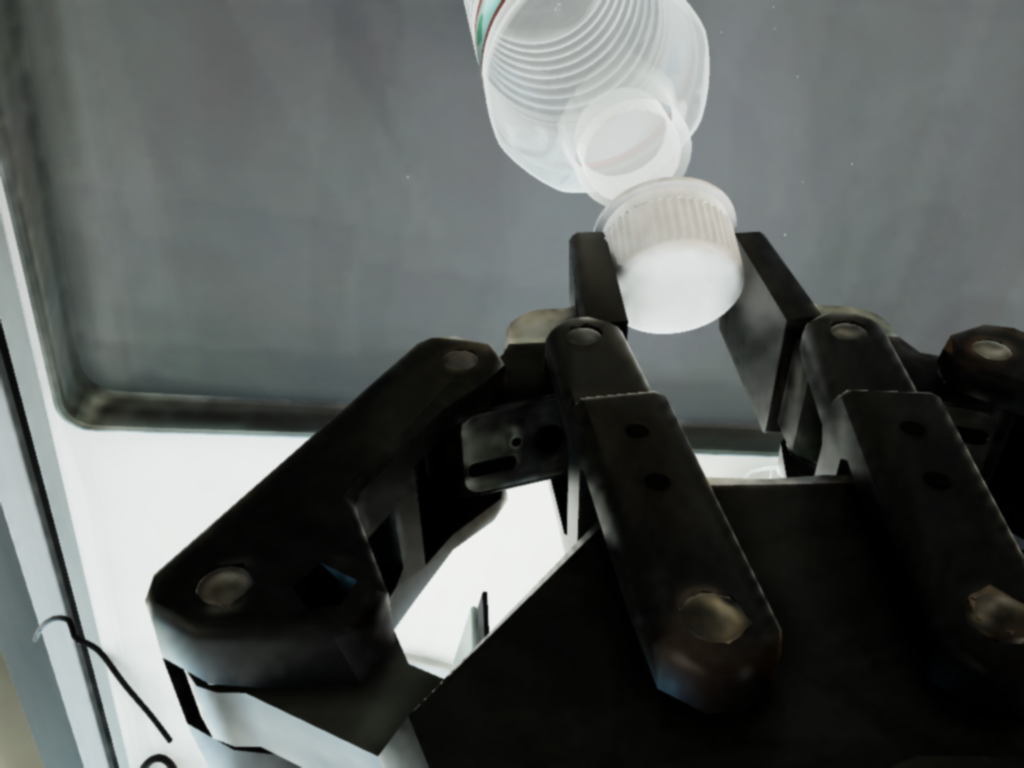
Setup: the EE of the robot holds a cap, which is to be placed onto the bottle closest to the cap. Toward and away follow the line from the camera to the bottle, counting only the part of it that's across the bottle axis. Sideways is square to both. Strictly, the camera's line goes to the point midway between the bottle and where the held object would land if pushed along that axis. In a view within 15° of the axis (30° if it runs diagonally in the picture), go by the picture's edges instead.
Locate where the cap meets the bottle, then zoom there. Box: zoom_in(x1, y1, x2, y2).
zoom_in(530, 60, 800, 330)
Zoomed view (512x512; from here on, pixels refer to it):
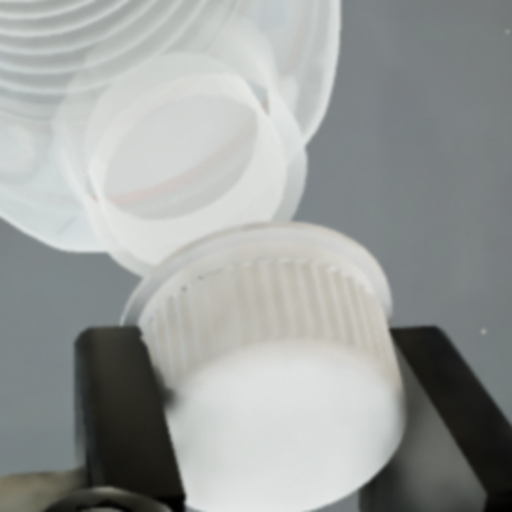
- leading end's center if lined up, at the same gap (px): (259, 323)
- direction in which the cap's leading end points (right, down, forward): [-0.03, -0.81, 0.58]
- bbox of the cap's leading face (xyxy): [119, 217, 388, 412]
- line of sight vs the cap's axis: 46°

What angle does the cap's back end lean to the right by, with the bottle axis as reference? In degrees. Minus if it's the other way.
-10

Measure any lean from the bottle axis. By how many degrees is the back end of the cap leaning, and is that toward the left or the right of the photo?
10°, toward the left.
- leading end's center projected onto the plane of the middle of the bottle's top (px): (188, 183)
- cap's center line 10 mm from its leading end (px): (266, 393)
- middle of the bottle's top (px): (194, 185)
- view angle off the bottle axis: 28°
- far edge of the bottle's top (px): (229, 259)

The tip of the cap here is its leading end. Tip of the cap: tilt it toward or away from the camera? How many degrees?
Away, 12°
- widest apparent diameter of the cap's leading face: 274 px
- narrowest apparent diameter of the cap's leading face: 189 px
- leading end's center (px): (253, 321)
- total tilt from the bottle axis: 16°
